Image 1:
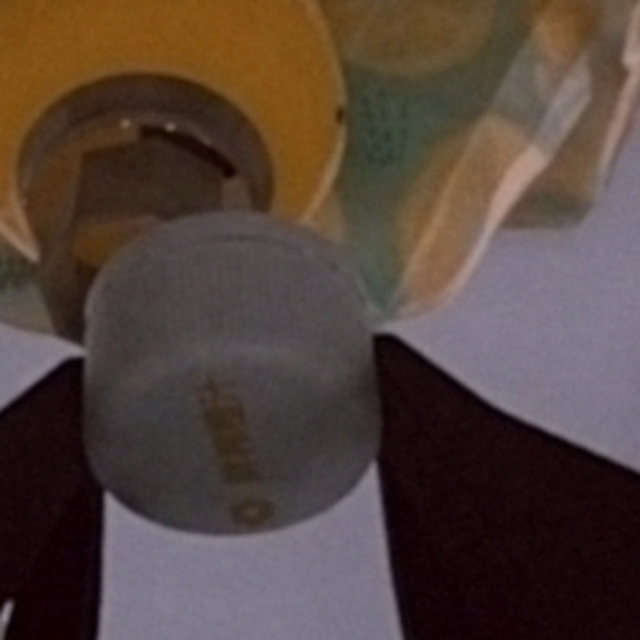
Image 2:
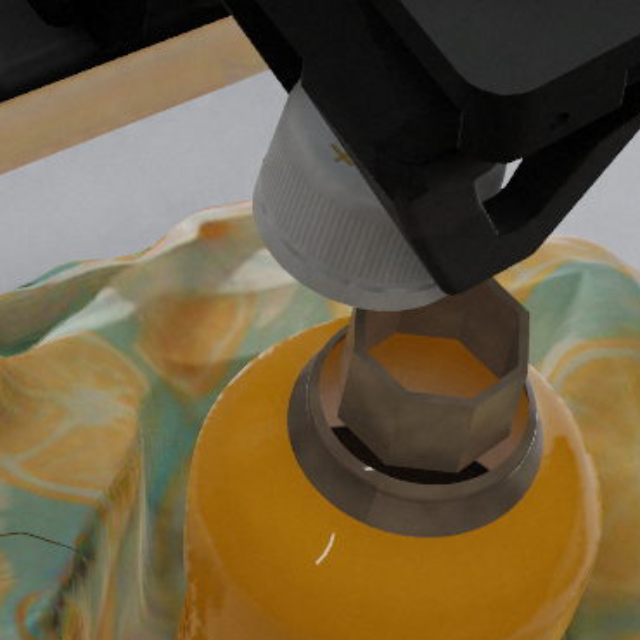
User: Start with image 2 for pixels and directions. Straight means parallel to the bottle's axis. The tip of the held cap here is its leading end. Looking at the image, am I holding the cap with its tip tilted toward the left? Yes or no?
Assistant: Yes
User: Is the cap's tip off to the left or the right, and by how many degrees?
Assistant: The left, 4°
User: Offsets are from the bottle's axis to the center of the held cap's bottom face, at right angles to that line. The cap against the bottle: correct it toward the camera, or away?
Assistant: toward the camera
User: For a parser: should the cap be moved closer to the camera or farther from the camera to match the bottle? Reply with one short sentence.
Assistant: It should be moved closer to the camera.
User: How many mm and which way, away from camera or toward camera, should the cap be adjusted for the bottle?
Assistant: 3 mm toward the camera.
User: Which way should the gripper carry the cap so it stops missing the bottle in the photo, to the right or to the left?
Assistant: It should carry it to the right.
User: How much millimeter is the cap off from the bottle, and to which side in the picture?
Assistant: 14 mm to the left
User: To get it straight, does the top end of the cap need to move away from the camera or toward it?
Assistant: Toward
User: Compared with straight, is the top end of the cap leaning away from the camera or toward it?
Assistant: Away
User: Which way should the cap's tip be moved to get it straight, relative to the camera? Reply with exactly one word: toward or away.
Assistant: away
